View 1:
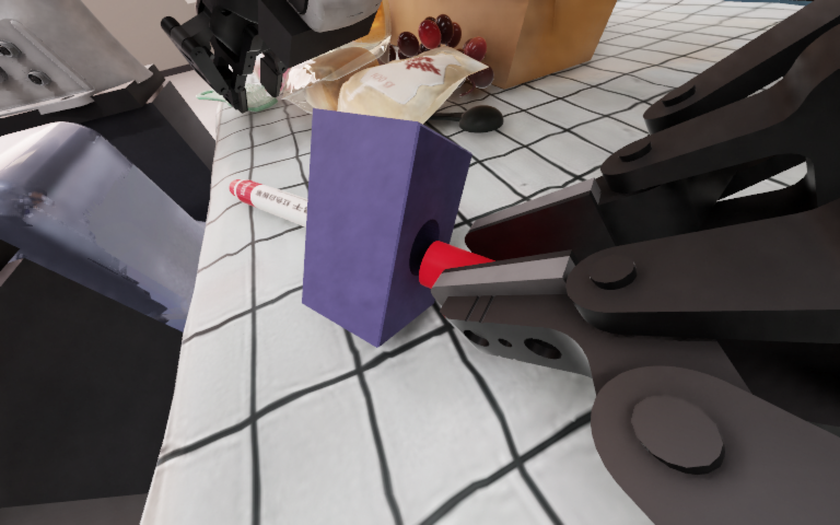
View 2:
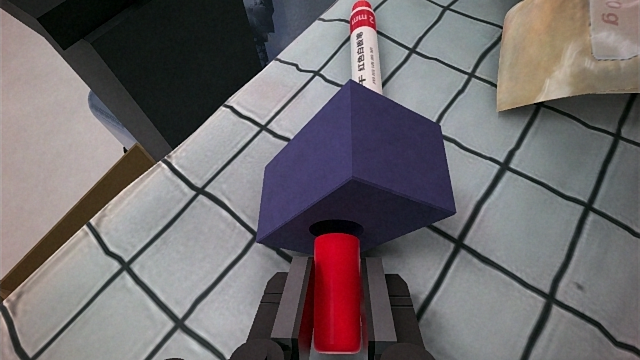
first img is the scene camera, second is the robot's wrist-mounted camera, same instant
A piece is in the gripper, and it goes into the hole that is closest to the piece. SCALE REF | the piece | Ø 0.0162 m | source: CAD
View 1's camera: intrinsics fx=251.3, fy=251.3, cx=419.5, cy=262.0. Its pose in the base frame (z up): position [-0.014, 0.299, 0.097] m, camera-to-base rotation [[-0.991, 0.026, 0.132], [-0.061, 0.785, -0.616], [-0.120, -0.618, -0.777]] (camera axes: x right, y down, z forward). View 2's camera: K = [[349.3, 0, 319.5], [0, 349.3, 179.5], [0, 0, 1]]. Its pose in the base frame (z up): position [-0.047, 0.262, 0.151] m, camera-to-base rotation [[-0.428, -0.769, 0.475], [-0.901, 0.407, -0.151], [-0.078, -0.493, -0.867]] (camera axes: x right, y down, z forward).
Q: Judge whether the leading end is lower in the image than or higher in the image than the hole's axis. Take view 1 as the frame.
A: lower
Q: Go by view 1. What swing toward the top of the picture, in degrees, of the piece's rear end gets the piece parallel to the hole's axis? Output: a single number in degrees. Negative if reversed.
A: 0
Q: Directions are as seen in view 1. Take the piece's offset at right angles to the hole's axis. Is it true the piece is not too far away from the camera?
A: No
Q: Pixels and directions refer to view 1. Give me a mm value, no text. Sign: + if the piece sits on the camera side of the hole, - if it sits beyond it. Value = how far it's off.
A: -5.8
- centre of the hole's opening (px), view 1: [425, 248]
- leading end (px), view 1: [430, 263]
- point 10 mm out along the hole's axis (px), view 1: [453, 258]
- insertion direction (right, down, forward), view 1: [-0.86, -0.33, 0.40]
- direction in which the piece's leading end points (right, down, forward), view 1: [-0.86, -0.33, 0.39]
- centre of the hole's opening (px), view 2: [336, 230]
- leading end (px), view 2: [336, 240]
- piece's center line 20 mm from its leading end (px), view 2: [337, 297]
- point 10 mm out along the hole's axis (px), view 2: [336, 258]
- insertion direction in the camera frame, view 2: [0.03, -0.87, 0.49]
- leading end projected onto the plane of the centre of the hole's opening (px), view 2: [336, 237]
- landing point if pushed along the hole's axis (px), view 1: [427, 261]
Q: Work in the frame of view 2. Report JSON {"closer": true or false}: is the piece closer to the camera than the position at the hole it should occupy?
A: {"closer": false}
